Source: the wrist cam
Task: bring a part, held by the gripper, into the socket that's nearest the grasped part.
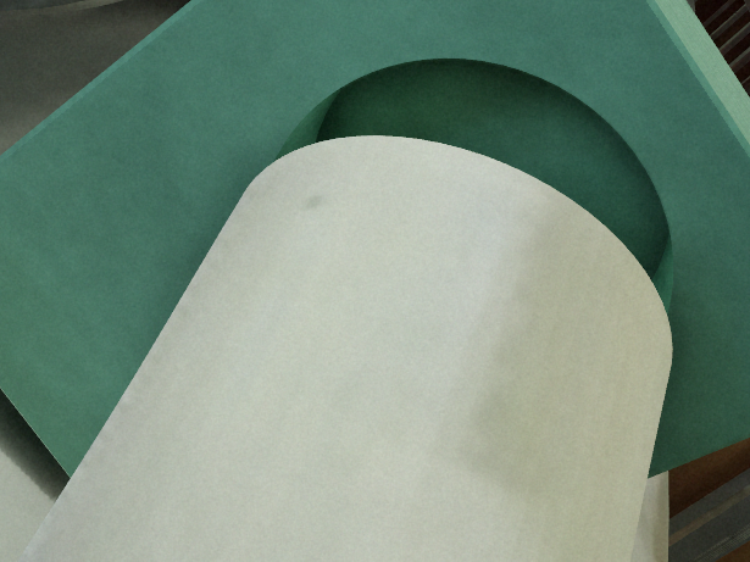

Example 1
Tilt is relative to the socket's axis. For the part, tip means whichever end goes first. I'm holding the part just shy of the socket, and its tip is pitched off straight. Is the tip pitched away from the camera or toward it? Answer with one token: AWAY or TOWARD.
TOWARD

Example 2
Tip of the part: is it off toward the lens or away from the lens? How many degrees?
Toward the lens, 25.3°

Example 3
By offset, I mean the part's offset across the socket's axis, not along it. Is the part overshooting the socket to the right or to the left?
right
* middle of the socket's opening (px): x=453, y=263
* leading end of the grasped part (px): x=438, y=307
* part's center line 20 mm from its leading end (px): x=389, y=424
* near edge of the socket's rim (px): x=538, y=75
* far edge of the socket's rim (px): x=381, y=420
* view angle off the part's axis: 53.2°
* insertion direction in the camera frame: [0.31, -0.34, 0.89]
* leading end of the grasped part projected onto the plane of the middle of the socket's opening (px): x=457, y=264
